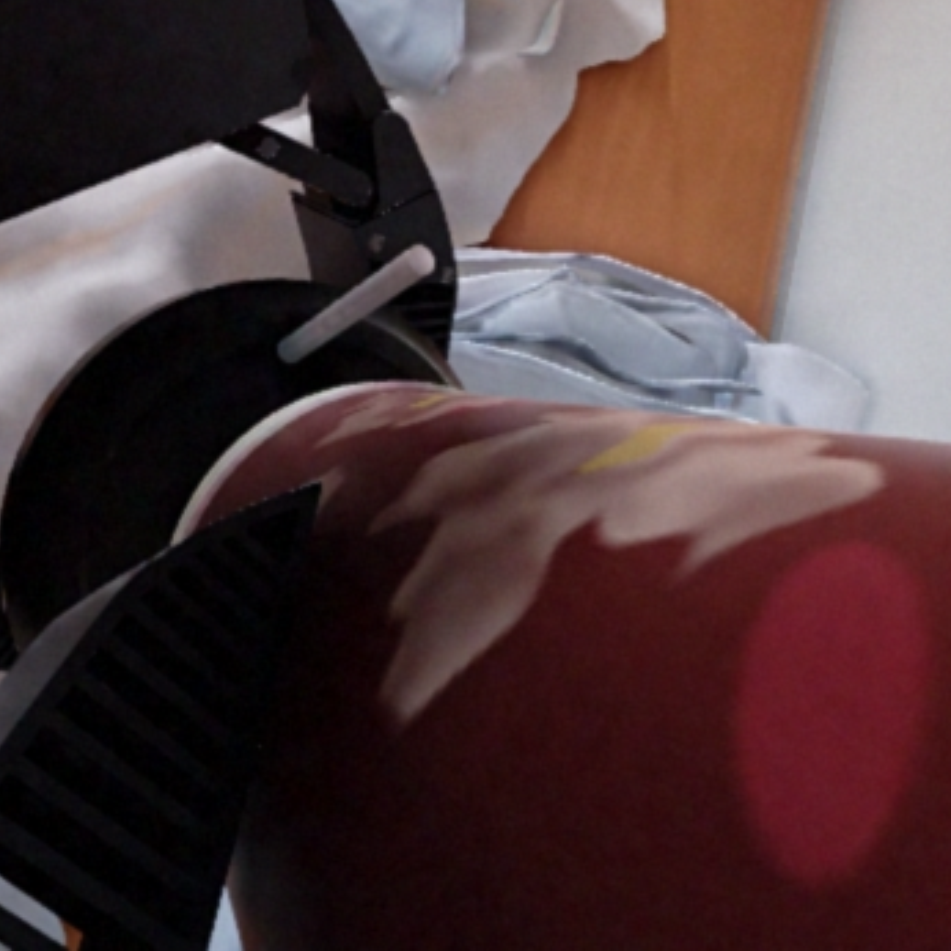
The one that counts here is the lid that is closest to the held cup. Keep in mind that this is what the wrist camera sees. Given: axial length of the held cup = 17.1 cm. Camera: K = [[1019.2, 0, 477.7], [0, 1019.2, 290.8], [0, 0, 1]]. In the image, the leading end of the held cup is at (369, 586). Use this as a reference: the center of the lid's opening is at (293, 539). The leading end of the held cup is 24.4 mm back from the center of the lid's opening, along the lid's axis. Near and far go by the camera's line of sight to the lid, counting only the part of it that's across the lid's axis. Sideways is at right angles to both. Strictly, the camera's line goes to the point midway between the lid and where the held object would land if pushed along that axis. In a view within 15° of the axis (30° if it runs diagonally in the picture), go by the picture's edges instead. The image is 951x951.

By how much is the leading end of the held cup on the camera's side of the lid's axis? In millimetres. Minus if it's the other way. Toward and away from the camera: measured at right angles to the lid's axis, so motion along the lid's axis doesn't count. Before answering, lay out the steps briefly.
Leading end at (369, 586), lid at (293, 539)
Gap along the axis ≈ 24.4 mm
Pushed straight in, it lands at (312, 553)
Its miss has a component of 22.6 px further from the camera
Scale that way ≈ 5.17 px/mm
Offset = 22.6 / 5.17 = 4.4 mm
=> -4.4
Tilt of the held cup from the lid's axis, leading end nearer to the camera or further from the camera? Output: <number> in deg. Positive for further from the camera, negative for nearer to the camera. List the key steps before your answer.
If it were straight, the held cup would be seen about 29° from end-on
It's seen about 26° from end-on
Its tail end leans 29 - 26 = 3° nearer to the camera, so its leading end points further from the camera
=> +3
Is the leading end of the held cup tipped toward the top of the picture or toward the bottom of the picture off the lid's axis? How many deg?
Up, 4 deg
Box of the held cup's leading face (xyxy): [157, 382, 546, 793]
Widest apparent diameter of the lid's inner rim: 423 px
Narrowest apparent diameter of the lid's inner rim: 366 px
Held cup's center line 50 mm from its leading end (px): (521, 709)
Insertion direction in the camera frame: [-0.51, 0.01, 0.86]
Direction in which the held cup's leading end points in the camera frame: [-0.44, -0.02, 0.90]
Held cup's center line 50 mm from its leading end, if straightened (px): (551, 692)
